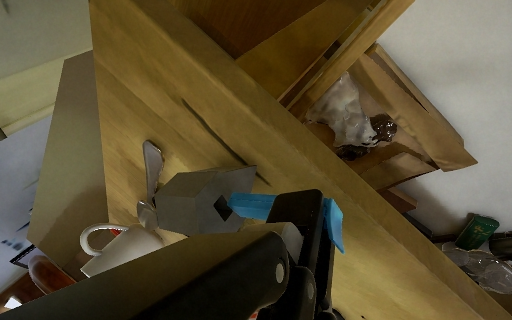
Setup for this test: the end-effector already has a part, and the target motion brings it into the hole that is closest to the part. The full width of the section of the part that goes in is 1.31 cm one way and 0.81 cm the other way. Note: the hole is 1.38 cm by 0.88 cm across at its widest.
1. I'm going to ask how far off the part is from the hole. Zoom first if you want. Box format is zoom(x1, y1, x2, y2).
zoom(190, 140, 290, 240)
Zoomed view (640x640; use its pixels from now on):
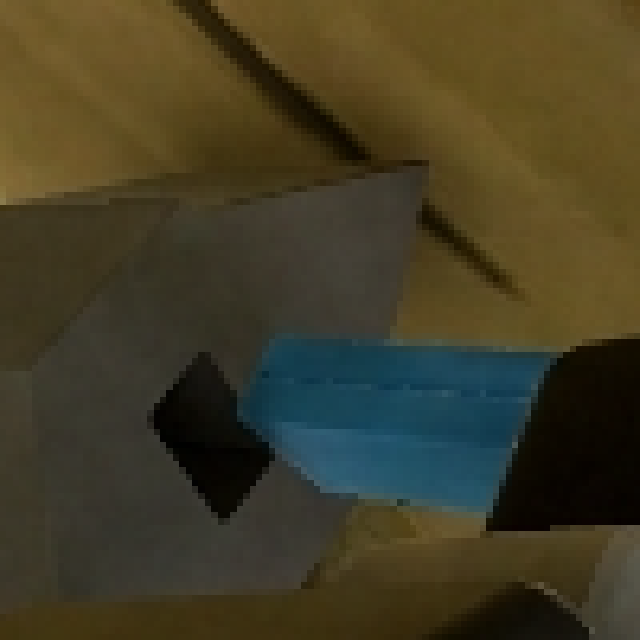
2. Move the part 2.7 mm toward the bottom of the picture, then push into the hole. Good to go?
Not yet. Twist the part 14 degrees clockwise, as seen from its back end. Then make that move, and slide it straight in.
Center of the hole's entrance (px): (213, 437)
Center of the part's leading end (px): (297, 413)
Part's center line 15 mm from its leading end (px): (430, 427)
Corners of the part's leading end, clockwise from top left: (272, 331), (358, 412), (321, 493), (230, 415)
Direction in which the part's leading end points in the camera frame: [-0.76, 0.04, 0.65]
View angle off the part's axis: 45 degrees
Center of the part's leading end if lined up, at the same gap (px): (294, 445)
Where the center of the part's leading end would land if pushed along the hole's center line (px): (216, 406)
